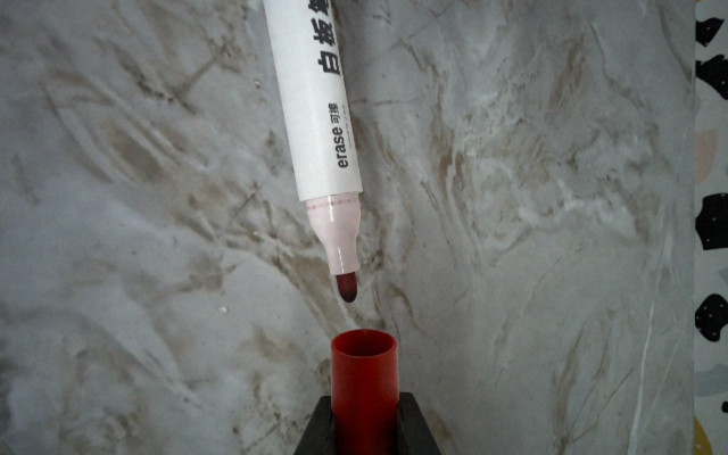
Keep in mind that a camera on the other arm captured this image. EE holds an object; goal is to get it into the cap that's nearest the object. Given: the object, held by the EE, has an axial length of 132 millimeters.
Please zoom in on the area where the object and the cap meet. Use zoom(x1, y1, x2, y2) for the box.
zoom(250, 220, 450, 420)
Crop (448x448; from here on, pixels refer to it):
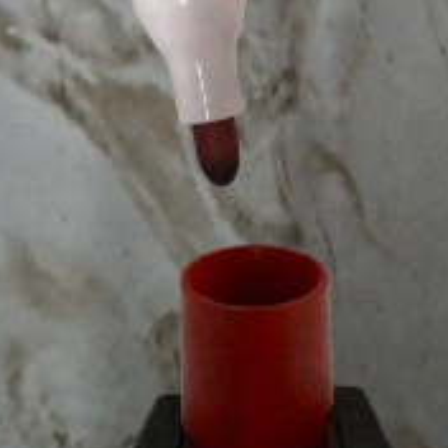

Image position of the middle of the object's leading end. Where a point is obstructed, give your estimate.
[224, 186]

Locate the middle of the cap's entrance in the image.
[254, 274]

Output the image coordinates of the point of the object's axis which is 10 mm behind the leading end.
[208, 97]

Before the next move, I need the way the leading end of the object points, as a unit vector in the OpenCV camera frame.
[0.17, 0.98, 0.05]

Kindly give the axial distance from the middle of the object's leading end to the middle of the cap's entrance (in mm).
7.4

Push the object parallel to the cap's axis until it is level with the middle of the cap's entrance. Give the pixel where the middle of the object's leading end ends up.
[225, 249]

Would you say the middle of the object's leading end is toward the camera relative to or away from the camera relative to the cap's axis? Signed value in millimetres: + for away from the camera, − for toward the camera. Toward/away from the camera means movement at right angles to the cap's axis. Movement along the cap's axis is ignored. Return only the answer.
6.4

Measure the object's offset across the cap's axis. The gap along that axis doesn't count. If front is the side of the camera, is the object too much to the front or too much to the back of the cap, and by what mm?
Too much to the back, 6.4 mm.

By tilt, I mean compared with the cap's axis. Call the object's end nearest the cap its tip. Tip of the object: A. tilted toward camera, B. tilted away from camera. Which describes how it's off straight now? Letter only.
A
